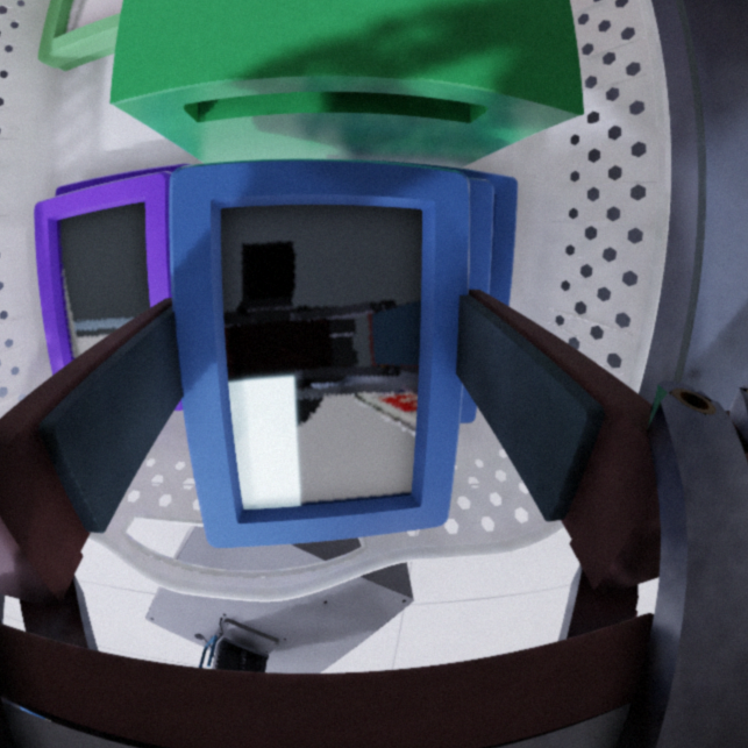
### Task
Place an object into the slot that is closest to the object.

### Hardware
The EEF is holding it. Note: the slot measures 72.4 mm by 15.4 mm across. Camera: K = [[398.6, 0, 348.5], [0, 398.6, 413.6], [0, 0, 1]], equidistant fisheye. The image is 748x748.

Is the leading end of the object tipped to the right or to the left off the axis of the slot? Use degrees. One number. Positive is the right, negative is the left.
0

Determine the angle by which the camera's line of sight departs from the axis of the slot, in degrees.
69°

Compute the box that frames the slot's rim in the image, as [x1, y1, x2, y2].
[178, 105, 492, 123]

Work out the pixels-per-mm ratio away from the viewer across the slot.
1.4

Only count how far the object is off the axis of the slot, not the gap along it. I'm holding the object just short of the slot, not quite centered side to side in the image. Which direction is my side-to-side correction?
Rightward.

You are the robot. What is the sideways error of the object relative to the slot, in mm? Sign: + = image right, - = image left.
-3 mm

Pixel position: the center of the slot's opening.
[336, 102]

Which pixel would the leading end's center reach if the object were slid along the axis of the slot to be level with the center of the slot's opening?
[323, 103]

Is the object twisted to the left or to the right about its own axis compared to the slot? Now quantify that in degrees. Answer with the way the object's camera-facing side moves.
right, 6°

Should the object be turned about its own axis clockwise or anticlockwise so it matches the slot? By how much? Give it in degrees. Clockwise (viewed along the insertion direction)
anticlockwise, 6°

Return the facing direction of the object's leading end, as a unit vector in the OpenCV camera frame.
[0.00, -0.94, -0.33]

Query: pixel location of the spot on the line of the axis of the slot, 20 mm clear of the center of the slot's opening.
[336, 177]

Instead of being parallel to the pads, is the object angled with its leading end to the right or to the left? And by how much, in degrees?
right, 1°

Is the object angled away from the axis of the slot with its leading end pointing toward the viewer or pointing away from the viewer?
away

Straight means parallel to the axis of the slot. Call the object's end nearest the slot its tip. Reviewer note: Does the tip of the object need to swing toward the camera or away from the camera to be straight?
The tip needs to swing 4° toward the camera.

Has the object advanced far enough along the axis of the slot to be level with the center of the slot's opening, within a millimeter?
no

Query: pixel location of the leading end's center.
[322, 164]

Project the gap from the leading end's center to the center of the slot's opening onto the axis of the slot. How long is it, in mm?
16 mm
